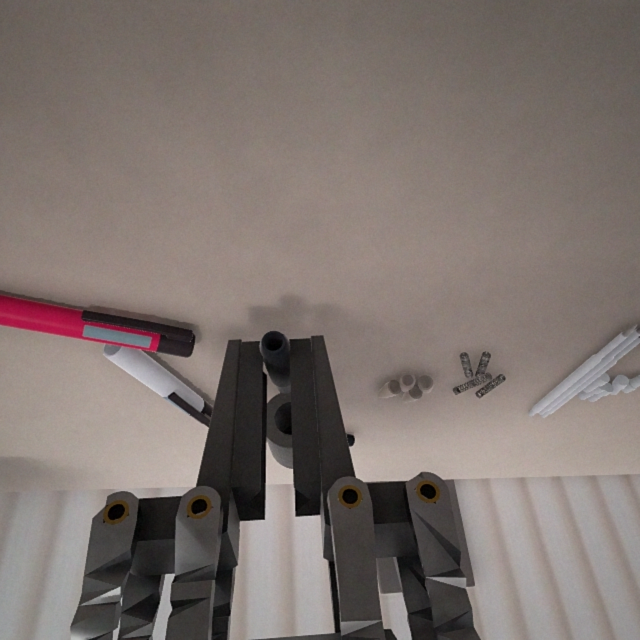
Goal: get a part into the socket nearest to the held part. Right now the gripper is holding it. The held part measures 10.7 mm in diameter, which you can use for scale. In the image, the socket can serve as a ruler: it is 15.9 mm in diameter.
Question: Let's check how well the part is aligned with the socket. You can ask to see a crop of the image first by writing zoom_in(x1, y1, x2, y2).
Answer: zoom_in(210, 320, 390, 500)
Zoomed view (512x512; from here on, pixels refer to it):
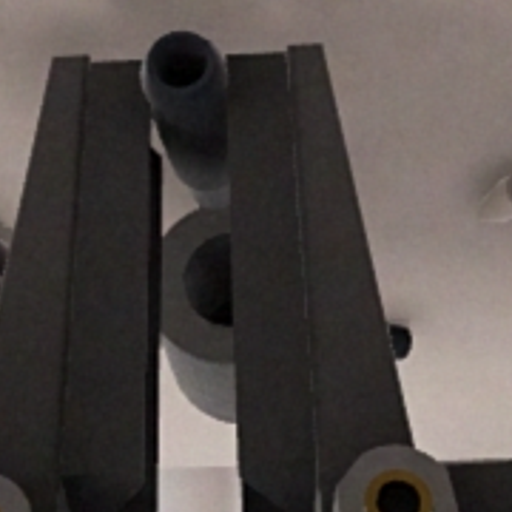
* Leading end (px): (215, 183)
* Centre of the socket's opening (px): (232, 278)
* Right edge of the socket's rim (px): (280, 267)
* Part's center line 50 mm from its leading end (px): (181, 64)
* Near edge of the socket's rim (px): (242, 325)
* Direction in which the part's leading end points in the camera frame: [0.01, 0.41, 0.91]
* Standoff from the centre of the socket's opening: 21.7 mm
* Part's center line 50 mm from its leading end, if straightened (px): (176, 2)
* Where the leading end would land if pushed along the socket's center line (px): (227, 240)

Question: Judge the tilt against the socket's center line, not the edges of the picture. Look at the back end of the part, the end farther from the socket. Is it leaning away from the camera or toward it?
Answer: Toward it

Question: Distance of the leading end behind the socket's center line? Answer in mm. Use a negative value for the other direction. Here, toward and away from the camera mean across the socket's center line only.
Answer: 6.7

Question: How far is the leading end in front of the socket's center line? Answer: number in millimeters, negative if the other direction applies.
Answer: -6.7
